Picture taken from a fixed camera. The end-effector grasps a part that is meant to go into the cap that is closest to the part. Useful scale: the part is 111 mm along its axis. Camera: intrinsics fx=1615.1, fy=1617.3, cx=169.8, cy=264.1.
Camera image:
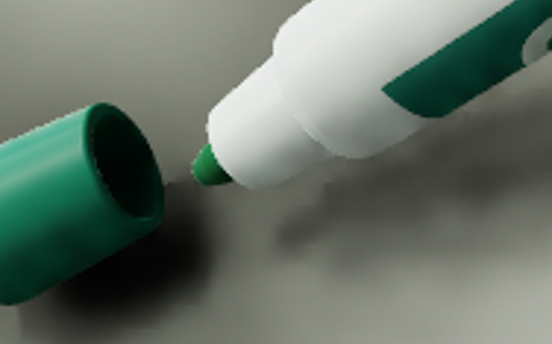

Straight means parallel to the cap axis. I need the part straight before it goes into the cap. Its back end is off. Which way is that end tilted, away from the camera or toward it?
Toward the camera.

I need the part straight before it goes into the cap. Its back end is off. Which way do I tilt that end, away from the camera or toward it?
Away from the camera.

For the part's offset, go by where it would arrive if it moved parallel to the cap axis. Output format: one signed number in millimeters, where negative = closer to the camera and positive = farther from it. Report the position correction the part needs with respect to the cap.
3.0

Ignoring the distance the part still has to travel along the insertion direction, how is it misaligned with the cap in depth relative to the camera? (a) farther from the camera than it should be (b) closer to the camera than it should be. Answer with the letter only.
b

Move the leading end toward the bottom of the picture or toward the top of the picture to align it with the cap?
Up

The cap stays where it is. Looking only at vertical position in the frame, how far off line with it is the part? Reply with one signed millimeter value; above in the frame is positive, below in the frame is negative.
-4.5 mm

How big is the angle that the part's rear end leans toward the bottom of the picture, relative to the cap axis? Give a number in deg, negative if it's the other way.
-8

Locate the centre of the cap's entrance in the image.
[126, 166]

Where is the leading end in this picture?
[201, 174]

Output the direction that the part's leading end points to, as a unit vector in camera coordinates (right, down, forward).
[-0.65, 0.40, 0.65]

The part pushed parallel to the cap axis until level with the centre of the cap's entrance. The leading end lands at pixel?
[130, 205]
